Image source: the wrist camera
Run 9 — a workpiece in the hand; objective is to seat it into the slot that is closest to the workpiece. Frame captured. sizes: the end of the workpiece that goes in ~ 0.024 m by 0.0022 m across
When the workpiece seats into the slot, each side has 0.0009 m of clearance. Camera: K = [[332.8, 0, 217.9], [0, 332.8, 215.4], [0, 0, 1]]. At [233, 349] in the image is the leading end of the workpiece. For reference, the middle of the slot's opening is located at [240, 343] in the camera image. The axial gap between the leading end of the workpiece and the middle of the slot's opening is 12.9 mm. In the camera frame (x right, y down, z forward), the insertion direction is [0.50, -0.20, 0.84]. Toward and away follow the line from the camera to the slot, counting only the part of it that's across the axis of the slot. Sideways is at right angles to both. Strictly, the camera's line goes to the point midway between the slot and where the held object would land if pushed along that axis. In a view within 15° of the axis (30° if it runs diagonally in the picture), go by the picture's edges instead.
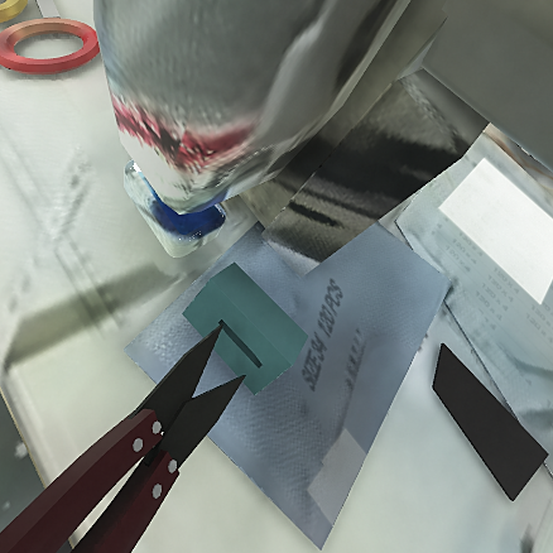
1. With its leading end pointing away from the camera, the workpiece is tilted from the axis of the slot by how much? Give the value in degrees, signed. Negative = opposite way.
-5

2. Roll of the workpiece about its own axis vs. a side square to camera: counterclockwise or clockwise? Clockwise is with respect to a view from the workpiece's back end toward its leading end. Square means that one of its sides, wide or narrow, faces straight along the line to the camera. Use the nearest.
Clockwise

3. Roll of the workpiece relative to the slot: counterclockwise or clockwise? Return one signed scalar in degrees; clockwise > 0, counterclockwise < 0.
27

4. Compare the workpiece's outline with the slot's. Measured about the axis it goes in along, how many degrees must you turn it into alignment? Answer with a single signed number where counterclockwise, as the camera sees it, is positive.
+27 degrees

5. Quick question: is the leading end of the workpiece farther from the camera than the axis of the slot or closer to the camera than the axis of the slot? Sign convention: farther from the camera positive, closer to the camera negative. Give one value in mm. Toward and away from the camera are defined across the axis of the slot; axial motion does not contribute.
-7

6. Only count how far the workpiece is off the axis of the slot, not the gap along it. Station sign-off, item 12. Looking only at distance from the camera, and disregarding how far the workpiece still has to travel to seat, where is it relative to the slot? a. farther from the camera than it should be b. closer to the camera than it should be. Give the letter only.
b

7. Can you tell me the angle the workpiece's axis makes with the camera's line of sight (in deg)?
49°

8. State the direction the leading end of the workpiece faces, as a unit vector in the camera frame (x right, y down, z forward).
[0.54, -0.27, 0.80]

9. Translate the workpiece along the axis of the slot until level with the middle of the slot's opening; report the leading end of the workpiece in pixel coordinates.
[247, 333]
